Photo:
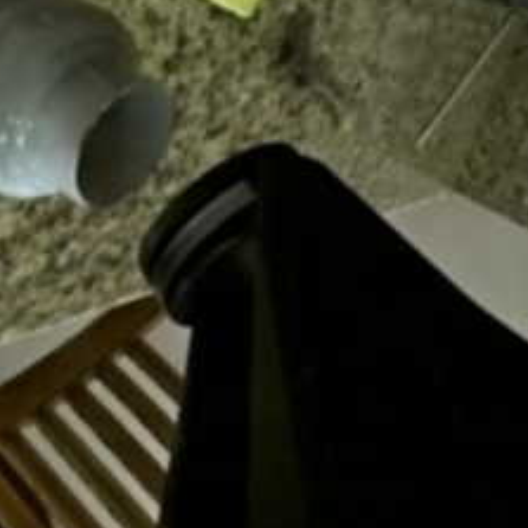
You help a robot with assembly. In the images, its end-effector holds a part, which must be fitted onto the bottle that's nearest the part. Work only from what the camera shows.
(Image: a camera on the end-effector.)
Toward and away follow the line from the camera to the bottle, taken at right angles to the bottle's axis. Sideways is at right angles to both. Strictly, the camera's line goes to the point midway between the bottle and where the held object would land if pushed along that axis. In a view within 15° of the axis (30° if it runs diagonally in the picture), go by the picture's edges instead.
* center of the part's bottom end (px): [221, 210]
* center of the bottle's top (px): [127, 146]
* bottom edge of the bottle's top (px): [86, 209]
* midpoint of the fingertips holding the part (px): [259, 216]
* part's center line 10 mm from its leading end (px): [249, 247]
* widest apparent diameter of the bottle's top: 147 px
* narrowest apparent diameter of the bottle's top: 82 px
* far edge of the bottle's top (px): [159, 167]
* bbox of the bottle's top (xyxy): [70, 80, 177, 211]
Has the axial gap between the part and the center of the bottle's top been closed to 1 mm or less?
no
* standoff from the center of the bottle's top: 2.46 cm
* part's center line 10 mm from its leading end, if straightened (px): [258, 234]
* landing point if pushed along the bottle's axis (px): [138, 155]
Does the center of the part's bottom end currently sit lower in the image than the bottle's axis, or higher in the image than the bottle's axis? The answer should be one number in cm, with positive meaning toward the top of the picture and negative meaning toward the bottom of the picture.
-0.05
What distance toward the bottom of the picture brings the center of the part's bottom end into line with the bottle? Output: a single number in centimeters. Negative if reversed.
-0.05
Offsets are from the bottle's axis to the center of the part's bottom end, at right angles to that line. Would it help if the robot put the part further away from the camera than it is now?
No
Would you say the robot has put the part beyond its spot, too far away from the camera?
Yes
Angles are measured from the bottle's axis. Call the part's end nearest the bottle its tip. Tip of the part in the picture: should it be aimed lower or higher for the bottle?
lower
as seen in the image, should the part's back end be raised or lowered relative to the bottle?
it should be raised.
